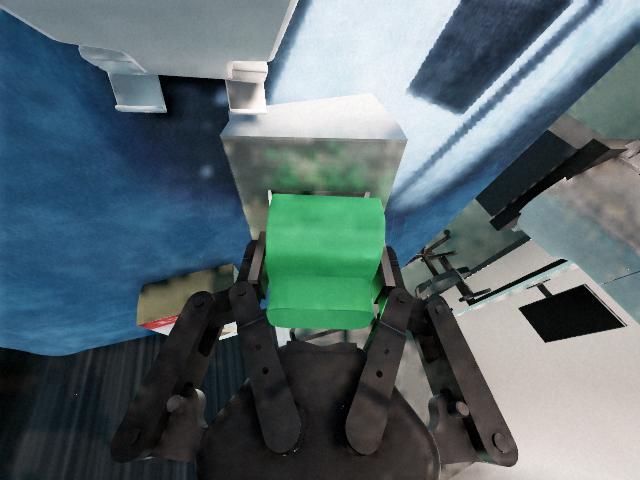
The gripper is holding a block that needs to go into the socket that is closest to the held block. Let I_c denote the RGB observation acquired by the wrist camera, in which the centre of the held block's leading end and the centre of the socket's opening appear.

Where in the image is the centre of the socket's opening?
(316, 225)
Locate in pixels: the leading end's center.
(321, 230)
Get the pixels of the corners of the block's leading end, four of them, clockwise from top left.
(267, 192), (380, 197), (360, 258), (277, 255)
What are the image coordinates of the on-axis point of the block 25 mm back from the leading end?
(321, 259)
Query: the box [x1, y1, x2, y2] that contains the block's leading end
[267, 192, 380, 258]
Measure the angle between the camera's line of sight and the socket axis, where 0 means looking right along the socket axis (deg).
45.6 deg
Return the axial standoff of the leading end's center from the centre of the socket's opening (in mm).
9.2 mm
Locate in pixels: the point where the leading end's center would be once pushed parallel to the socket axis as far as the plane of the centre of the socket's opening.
(321, 221)
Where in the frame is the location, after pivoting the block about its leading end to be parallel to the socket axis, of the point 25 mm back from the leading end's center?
(322, 259)
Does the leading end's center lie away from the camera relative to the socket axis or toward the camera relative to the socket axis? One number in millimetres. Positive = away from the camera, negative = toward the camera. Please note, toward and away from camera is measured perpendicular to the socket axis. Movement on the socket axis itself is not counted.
-4.5
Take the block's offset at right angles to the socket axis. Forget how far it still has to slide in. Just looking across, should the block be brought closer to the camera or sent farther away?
farther away
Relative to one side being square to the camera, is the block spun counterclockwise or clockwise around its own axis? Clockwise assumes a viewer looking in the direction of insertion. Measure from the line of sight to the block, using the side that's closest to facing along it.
clockwise
